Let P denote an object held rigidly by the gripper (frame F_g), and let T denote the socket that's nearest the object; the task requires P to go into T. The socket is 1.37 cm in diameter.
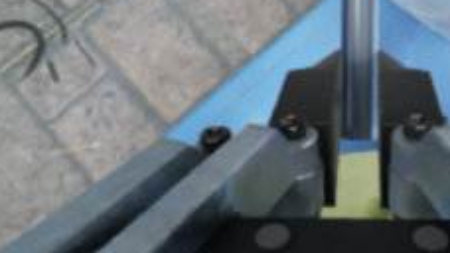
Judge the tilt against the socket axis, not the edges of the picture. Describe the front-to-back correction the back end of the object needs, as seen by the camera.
Leaning toward the camera
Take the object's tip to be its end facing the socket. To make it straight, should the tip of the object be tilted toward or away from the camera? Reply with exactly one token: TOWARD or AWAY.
AWAY
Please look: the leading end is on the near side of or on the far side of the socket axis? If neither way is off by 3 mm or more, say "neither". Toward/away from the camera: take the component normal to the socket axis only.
neither
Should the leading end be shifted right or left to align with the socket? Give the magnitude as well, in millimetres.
Left, 0.3 mm
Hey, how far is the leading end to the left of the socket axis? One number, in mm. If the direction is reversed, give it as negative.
-0.3
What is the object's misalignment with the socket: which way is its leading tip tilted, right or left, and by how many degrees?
Left, 10 degrees
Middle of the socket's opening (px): (370, 211)
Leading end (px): (359, 137)
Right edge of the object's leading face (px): (378, 137)
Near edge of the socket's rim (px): (372, 225)
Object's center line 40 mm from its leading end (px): (360, 6)
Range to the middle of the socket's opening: 16.5 cm
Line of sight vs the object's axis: 82 degrees
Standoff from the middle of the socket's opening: 27.2 mm
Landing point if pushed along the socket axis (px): (371, 211)
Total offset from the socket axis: 0.3 mm
